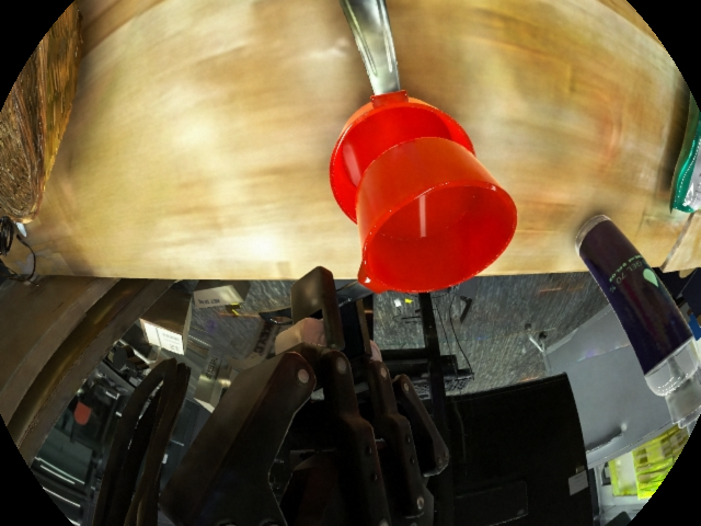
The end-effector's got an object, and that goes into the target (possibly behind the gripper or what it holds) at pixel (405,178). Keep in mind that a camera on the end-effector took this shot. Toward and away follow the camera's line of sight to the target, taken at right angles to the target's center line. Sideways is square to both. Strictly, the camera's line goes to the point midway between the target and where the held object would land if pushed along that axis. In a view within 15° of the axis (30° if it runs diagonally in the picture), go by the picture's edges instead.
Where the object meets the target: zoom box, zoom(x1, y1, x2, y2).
zoom(230, 20, 490, 280)
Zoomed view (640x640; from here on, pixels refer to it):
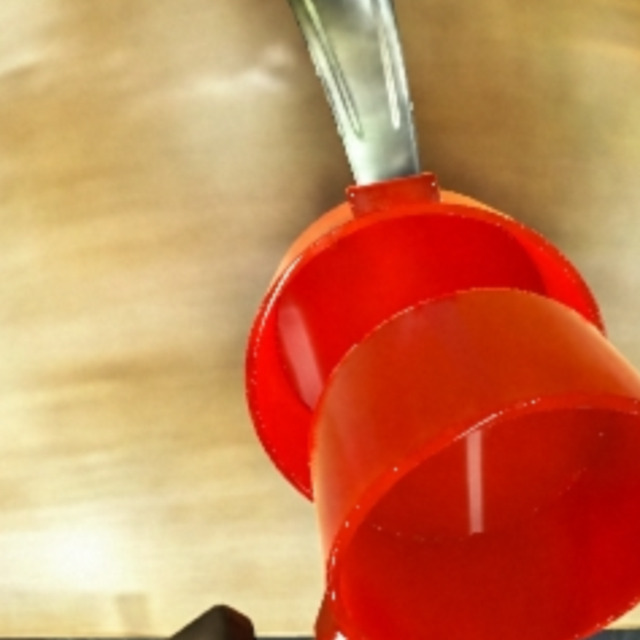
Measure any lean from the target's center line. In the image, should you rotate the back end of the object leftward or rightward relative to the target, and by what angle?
Leftward, 4°
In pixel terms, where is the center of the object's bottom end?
(469, 429)
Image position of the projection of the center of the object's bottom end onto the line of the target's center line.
(440, 413)
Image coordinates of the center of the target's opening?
(433, 388)
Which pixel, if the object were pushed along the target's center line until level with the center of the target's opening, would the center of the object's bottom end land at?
(459, 403)
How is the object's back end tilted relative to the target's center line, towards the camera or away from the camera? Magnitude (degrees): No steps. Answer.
away, 13°
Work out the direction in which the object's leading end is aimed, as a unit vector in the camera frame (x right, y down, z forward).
[-0.11, -0.79, 0.60]
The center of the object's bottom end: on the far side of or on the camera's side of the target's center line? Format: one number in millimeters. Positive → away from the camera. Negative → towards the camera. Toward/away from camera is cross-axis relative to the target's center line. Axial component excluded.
5.0
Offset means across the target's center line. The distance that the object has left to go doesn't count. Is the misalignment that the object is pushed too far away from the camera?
Yes
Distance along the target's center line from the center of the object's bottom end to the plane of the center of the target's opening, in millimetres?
11.0 mm
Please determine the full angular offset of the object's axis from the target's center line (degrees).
14°
